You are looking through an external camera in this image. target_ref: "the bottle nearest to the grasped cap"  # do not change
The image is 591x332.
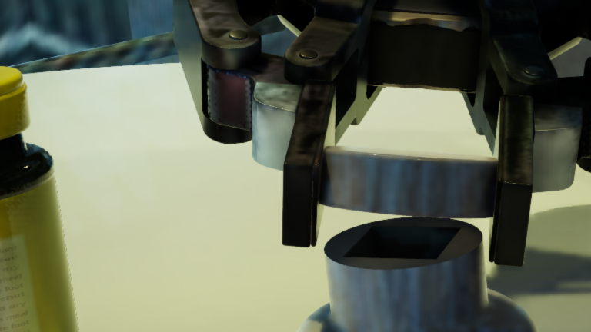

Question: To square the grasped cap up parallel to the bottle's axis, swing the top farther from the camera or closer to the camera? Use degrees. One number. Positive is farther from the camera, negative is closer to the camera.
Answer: -13
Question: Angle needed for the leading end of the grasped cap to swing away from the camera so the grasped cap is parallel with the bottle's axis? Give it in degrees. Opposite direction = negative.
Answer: +13
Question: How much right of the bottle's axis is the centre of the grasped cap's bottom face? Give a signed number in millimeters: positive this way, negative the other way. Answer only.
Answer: +2
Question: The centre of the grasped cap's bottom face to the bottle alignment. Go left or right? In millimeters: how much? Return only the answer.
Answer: Left, 2 mm
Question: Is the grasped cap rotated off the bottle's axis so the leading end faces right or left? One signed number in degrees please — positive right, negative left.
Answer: -9
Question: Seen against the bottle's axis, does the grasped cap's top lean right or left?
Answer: Right
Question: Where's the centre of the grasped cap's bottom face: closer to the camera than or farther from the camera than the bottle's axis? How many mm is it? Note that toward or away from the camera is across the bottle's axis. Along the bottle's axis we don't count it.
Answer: 0 mm
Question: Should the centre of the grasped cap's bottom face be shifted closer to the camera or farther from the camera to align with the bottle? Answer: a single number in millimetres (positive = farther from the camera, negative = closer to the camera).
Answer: 0
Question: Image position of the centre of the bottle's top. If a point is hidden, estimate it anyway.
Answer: [402, 241]
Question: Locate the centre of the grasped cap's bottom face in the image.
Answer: [407, 208]
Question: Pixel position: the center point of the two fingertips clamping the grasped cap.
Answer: [404, 220]
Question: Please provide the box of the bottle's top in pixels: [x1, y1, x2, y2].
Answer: [324, 216, 483, 269]
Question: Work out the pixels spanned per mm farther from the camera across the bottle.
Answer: 1.5
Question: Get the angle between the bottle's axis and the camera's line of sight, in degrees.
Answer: 71 deg
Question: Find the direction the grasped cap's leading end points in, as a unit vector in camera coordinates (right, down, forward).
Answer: [-0.07, 1.00, 0.05]
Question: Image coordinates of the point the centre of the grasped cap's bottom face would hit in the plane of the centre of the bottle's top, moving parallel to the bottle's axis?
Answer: [410, 241]
